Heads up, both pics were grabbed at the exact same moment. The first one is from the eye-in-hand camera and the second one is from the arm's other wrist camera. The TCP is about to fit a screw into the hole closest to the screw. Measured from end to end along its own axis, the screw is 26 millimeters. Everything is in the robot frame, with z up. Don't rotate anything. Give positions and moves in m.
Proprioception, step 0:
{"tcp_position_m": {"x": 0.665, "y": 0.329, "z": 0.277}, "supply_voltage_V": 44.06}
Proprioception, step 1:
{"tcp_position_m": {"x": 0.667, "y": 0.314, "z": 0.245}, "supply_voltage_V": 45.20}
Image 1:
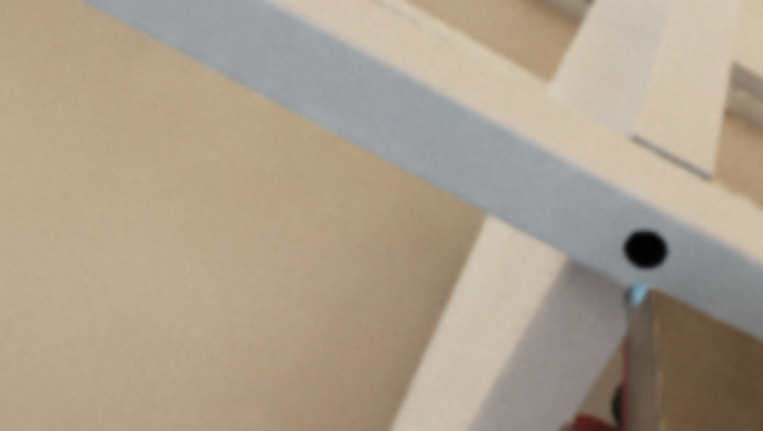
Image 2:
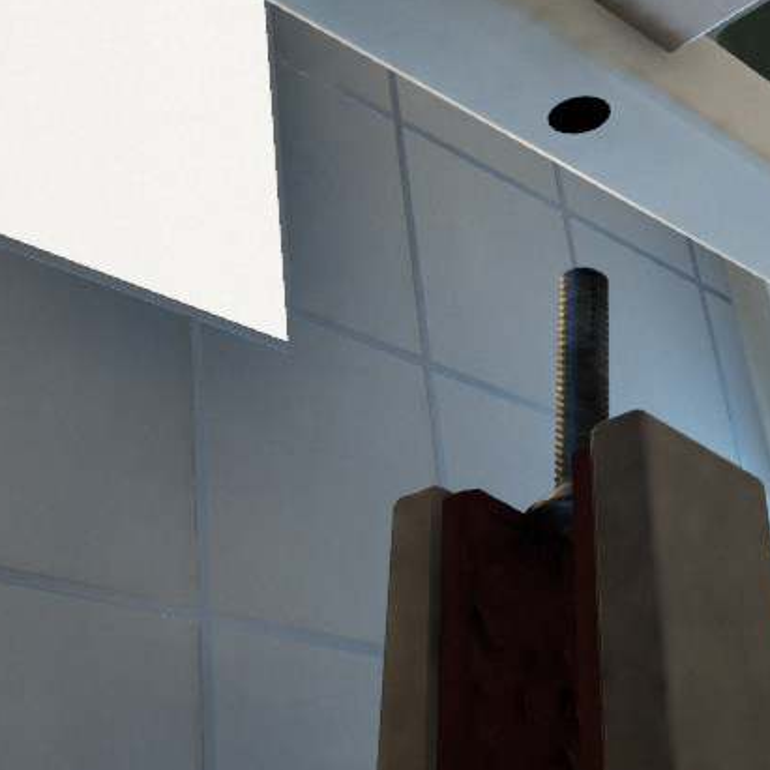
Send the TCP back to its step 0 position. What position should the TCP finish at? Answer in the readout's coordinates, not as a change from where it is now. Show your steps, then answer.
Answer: Now at {"x": 0.667, "y": 0.314, "z": 0.245}
Move by {"x": -0.002, "y": 0.015, "z": 0.032}
x: 0.667 - 0.002 = 0.665
y: 0.314 + 0.015 = 0.329
z: 0.245 + 0.032 = 0.277
Answer: {"x": 0.665, "y": 0.329, "z": 0.277}
